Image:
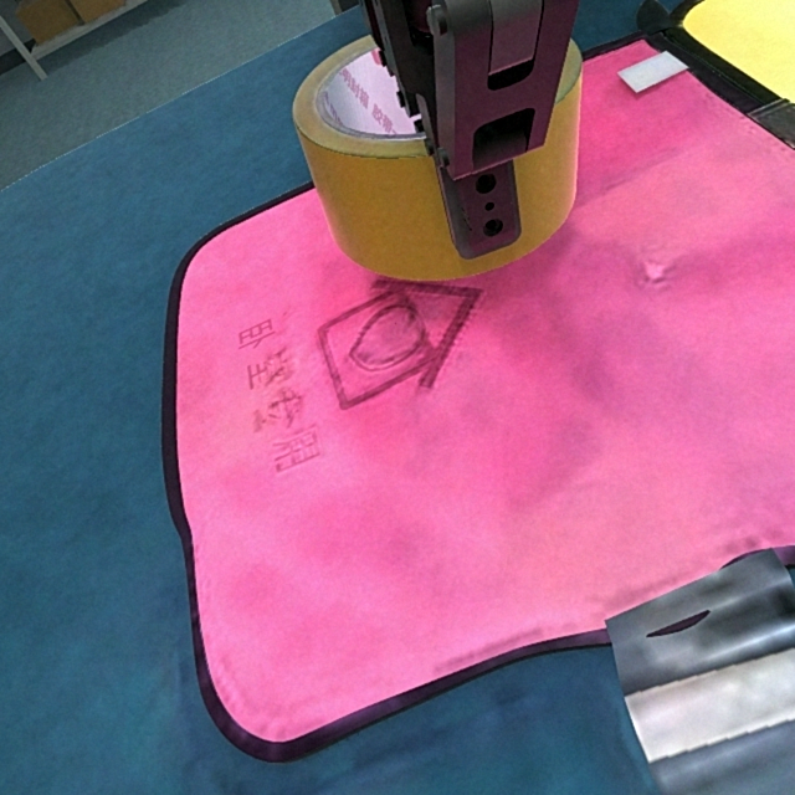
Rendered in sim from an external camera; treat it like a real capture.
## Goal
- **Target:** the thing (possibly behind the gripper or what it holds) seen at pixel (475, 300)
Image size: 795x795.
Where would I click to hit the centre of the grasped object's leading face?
(444, 197)
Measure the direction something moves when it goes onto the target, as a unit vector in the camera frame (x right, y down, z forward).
[0.33, 0.58, 0.74]
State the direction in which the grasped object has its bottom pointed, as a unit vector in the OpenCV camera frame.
[0.18, 0.63, 0.76]
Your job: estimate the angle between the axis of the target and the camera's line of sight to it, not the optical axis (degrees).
47
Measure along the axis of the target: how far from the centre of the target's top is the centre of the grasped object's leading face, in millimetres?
36.7 mm
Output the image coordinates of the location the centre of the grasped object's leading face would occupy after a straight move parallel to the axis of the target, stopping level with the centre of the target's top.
(467, 263)
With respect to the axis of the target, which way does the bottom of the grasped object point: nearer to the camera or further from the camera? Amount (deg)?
0°
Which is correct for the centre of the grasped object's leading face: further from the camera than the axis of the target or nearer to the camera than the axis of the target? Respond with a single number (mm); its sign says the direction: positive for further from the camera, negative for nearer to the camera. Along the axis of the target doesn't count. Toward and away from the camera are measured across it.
24.3
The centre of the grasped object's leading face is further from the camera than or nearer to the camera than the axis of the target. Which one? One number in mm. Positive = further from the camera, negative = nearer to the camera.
24.3
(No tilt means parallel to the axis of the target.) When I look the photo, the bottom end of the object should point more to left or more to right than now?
right
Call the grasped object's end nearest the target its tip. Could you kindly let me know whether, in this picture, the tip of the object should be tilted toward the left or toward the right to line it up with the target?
The tip should be tilted toward the right.
